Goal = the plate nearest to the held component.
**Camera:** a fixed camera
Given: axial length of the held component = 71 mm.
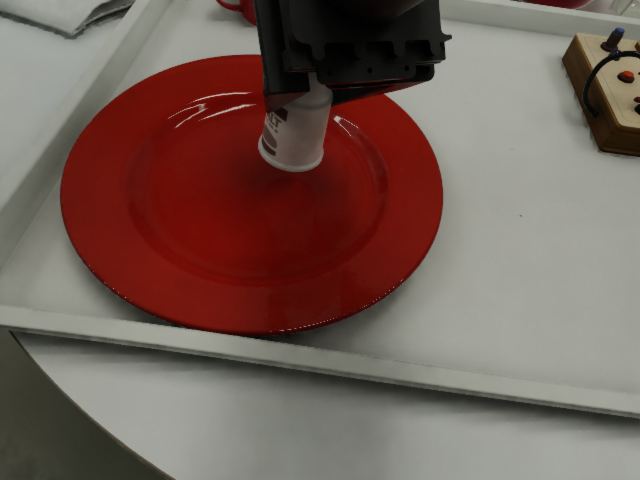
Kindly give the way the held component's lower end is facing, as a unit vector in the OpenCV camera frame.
[-0.20, 0.62, 0.76]
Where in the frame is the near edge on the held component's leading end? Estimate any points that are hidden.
(291,172)
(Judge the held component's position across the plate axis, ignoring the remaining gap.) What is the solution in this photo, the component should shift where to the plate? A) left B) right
A
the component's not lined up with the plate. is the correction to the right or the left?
to the left
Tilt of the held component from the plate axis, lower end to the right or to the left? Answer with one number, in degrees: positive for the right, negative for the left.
-7
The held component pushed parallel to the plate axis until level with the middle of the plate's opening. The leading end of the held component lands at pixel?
(290,159)
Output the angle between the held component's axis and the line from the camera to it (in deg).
50°
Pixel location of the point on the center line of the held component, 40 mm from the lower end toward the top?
(300,100)
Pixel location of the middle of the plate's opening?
(264,169)
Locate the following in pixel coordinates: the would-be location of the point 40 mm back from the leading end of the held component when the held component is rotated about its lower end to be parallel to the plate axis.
(293,101)
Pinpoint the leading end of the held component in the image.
(290,149)
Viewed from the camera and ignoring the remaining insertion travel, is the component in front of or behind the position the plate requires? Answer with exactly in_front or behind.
behind
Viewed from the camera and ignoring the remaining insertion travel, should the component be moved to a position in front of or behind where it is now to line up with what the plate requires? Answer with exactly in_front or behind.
in_front
